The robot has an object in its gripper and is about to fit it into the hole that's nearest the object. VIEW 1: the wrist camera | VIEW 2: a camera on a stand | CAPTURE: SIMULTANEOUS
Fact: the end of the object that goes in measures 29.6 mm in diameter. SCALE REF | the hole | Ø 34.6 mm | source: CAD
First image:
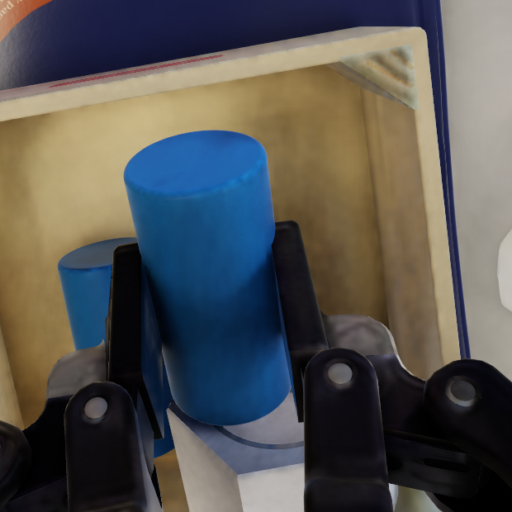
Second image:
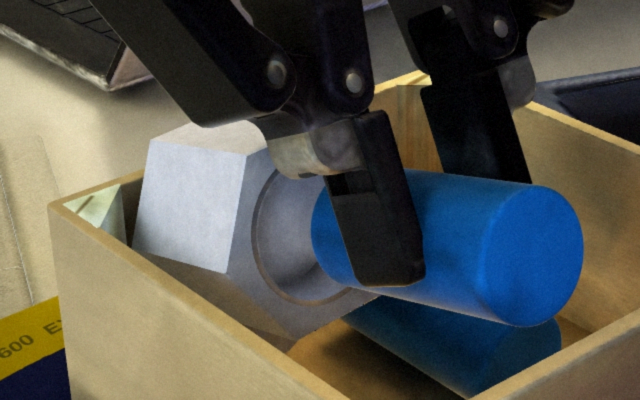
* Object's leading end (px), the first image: (231, 381)
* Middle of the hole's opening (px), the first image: (278, 387)
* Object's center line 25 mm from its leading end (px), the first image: (217, 297)
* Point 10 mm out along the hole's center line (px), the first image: (274, 354)
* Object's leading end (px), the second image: (359, 224)
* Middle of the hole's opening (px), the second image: (317, 227)
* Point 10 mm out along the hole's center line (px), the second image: (343, 232)
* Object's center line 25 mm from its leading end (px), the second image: (426, 237)
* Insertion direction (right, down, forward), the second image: [-0.59, -0.11, 0.80]
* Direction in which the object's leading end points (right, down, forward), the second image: [-0.58, -0.10, 0.81]
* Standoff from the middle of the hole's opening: 0.0011 m
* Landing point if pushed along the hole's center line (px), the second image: (356, 224)
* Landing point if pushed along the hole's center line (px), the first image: (232, 384)
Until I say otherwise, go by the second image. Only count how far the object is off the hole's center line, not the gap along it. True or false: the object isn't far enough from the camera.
False
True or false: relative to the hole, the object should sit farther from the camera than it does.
False
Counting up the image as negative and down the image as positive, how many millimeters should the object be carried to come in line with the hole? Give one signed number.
+2.5 mm
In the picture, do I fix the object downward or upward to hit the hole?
Fix it downward in the picture.
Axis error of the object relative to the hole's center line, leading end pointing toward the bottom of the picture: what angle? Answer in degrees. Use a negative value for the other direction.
1
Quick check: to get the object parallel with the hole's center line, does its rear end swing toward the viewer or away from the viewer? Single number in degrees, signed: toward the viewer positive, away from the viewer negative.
0
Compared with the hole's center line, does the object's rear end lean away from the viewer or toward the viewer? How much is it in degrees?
0°
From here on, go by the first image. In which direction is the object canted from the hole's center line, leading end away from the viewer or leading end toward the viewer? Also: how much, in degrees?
Away, 1°
